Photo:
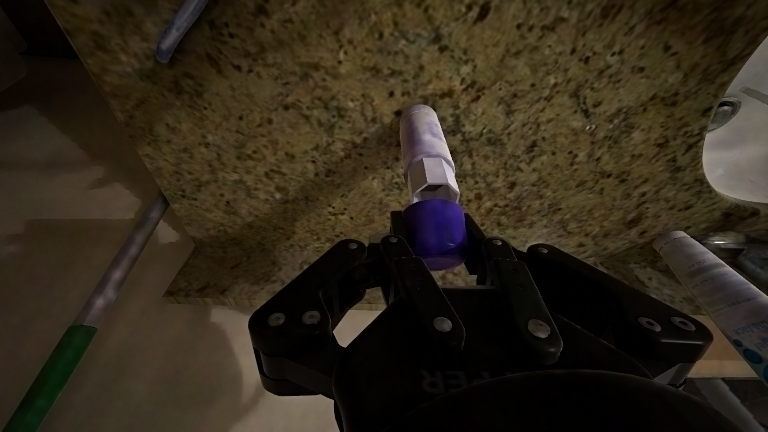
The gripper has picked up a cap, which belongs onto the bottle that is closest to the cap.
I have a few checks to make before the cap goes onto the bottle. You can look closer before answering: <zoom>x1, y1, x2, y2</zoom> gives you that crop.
<zoom>340, 140, 490, 290</zoom>
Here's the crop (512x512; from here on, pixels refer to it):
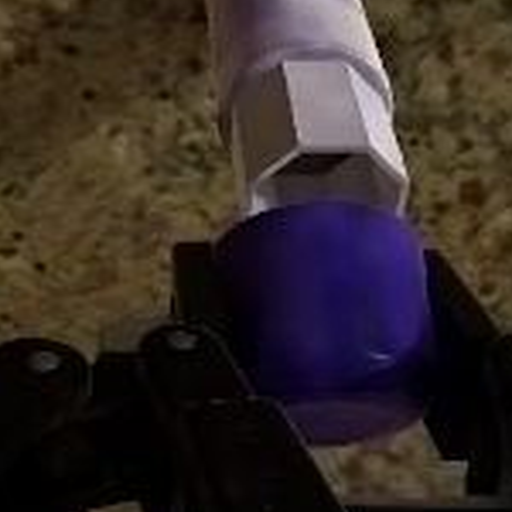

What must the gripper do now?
Tilt the cap's rear end 5 degrees to the right and 18 degrees nearer to the camera, pivoting on its leading end. Shift the cap 3.3 mm to the right. Then guide it straight on.

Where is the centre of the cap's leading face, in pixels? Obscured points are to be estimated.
(312, 250)

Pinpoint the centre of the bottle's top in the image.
(323, 211)

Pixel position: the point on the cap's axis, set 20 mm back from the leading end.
(322, 357)

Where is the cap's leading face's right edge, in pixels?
(419, 237)

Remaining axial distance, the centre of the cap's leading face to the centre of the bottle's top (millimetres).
9.4 mm

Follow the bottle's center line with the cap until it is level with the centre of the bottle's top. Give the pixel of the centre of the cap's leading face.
(305, 215)

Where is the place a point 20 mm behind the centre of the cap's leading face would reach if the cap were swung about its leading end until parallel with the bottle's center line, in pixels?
(329, 335)
